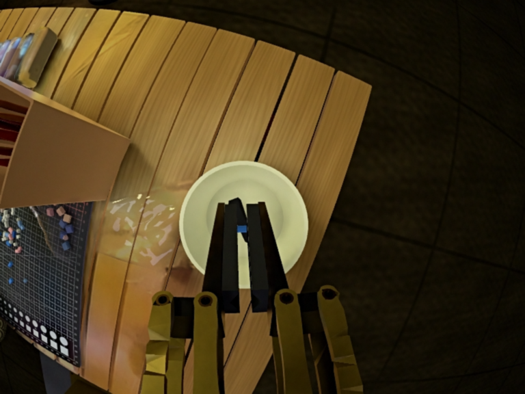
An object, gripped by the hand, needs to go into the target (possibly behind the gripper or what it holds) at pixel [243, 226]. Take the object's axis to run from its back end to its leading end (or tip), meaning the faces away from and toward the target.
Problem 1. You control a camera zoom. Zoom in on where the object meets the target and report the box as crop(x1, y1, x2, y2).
crop(140, 90, 390, 340)
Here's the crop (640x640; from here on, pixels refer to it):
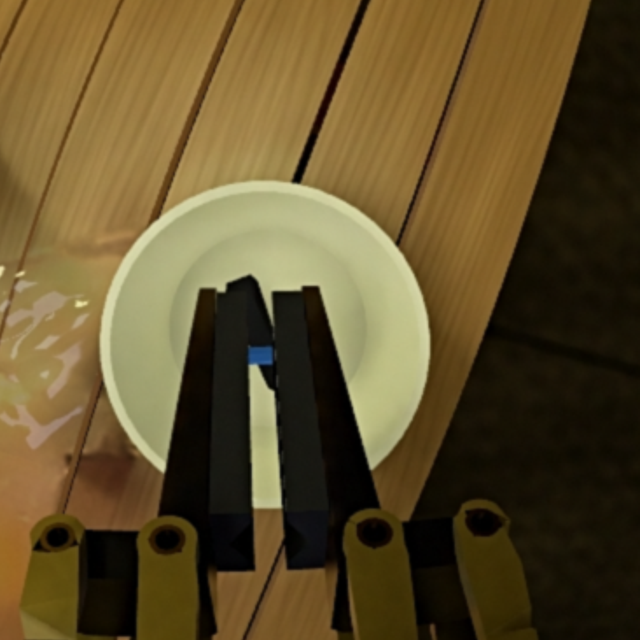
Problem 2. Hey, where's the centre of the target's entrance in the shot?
[263, 350]
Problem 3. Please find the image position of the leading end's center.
[260, 354]
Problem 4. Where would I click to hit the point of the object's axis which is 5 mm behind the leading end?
[260, 357]
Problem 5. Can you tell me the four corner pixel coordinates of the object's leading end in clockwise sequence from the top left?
[245, 347], [275, 346], [275, 361], [245, 362]
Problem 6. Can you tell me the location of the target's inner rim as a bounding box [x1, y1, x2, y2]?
[110, 191, 419, 498]
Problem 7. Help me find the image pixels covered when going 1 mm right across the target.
3.5
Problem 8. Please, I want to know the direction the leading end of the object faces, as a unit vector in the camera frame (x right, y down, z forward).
[-0.09, -0.03, 1.00]
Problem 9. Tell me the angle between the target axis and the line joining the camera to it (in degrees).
8
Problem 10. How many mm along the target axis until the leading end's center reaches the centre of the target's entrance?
Unclear when looking along the axis: roughly 0 to 14 mm. A side view would help.
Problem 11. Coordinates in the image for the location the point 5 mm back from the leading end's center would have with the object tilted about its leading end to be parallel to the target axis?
[259, 357]
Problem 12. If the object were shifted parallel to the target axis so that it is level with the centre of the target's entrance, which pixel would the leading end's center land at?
[261, 348]
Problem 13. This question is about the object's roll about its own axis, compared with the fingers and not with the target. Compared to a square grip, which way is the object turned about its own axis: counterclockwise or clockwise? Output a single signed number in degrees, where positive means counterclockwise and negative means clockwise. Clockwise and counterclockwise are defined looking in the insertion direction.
1
